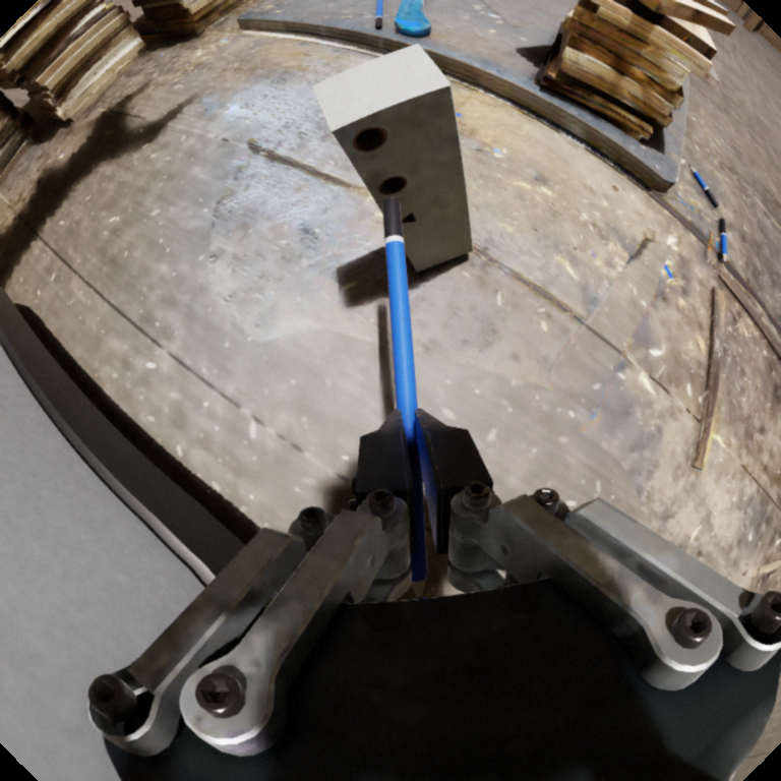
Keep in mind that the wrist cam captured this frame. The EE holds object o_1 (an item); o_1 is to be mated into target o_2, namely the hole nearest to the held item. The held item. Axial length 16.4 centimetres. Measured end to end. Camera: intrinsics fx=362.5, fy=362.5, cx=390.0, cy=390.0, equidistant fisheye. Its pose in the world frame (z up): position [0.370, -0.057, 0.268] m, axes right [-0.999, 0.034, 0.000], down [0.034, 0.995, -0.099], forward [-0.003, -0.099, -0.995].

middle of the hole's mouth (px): (393,185)
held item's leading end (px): (390,200)
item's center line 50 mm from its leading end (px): (399,309)
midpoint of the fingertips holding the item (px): (407,413)
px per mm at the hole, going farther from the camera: 1.3
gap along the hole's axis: 0.56 cm
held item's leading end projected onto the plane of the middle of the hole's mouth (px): (386,190)
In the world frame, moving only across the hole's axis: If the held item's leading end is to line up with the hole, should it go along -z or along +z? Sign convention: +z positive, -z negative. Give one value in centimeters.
0.23
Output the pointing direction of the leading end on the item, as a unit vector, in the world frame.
[0.03, -1.00, 0.01]
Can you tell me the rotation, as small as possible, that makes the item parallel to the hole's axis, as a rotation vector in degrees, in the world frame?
[0, 0, 15]
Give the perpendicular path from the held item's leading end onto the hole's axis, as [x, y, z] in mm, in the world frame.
[-2.7, -0.8, 2.3]
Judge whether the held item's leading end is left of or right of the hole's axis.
left
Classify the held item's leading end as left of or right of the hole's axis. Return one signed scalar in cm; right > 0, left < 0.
-0.33
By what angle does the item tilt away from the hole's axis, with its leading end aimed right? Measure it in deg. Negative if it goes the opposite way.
14
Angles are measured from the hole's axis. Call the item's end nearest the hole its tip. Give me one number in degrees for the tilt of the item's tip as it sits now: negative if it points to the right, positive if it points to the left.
-14°
